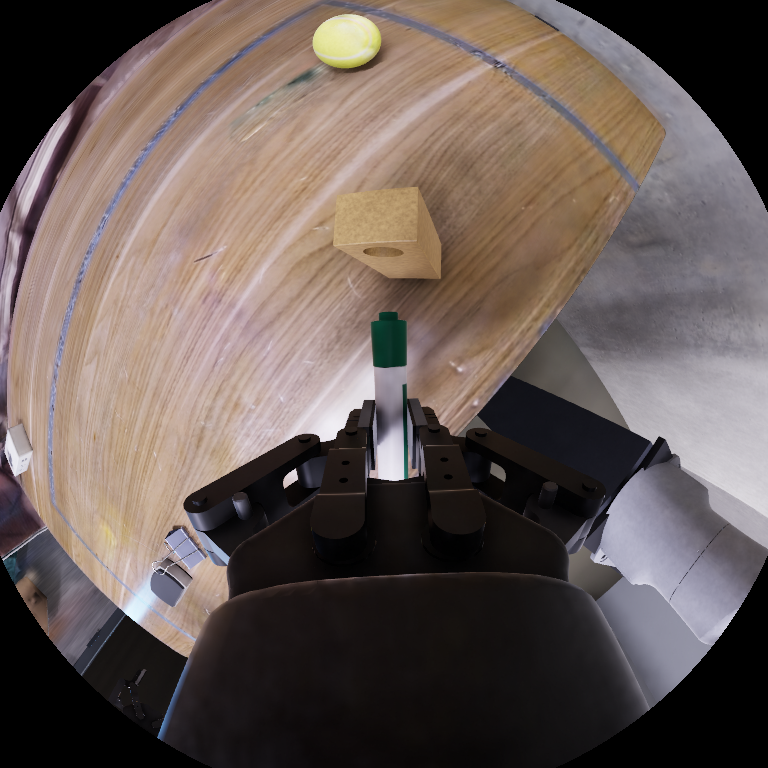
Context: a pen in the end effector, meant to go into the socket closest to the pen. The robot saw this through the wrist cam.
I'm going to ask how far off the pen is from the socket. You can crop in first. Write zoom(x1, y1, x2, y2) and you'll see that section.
zoom(200, 210, 460, 470)
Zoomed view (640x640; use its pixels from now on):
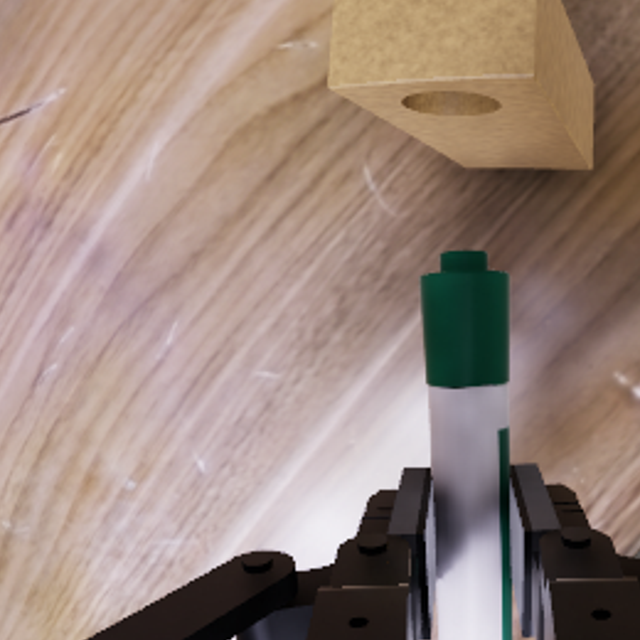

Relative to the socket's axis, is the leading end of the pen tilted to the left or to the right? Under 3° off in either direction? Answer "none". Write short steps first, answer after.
Leading end at (463, 252)
50 mm back along its center line: (471, 492)
If it were straight, that would be at (454, 488)
The difference has a component of 17.0 px to the right
At about 4.69 px/mm, that's 17.0 / 4.69 = 3.6 mm
Its tail end leans asin(3.6 / 50) = 4° that way, so its leading end points to the left
=> Left

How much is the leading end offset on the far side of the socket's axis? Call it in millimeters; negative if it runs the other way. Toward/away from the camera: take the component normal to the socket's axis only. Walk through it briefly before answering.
Leading end at (463, 252), socket at (451, 104)
Gap along the axis ≈ 31.4 mm
Pushed straight in, it lands at (469, 105)
Its miss has a component of 0.1 px further from the camera
Scale that way ≈ 1.18 px/mm
Offset = 0.1 / 1.18 = 0.1 mm
=> 0.1

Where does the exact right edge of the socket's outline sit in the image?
(501, 106)

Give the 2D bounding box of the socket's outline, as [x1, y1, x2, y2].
[401, 90, 501, 115]

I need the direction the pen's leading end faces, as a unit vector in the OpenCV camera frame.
[-0.03, -0.99, -0.13]

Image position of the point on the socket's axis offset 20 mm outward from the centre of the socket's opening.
(447, 197)
